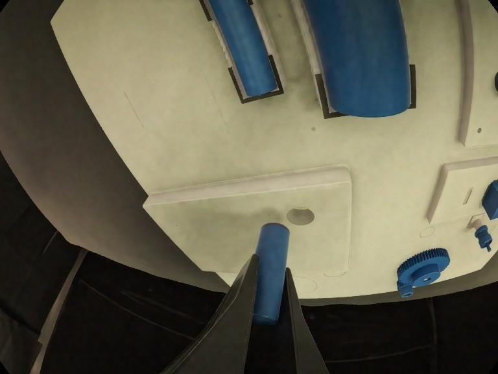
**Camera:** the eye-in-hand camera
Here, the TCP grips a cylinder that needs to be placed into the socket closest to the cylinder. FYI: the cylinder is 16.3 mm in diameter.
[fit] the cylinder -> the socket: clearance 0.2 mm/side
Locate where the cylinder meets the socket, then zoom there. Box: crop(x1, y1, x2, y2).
crop(170, 154, 390, 374)
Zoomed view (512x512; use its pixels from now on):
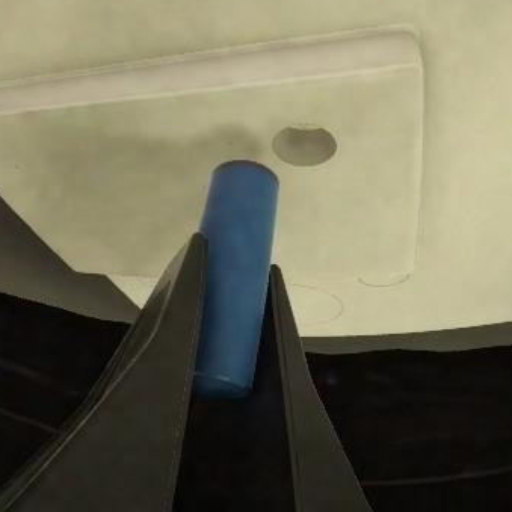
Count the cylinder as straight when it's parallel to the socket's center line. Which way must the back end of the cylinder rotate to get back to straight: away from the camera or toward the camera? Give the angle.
Away from the camera, 3°
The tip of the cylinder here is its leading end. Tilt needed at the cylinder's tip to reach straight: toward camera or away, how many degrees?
Toward, 3°
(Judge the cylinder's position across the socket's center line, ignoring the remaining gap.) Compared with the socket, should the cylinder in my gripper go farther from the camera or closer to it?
It should go farther from the camera.
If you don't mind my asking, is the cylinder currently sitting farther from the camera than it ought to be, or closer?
closer
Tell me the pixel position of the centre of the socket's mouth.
[304, 147]
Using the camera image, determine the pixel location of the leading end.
[245, 181]
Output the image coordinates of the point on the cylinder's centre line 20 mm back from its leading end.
[232, 254]
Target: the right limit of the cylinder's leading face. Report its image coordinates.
[279, 185]
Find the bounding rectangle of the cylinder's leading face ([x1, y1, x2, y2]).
[211, 158, 279, 202]
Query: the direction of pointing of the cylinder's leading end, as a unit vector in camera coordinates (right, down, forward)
[0.21, -0.62, 0.75]
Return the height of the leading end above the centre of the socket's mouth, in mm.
15.1
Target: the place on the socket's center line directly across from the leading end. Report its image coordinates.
[301, 195]
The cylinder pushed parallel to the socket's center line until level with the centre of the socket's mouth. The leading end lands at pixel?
[252, 133]
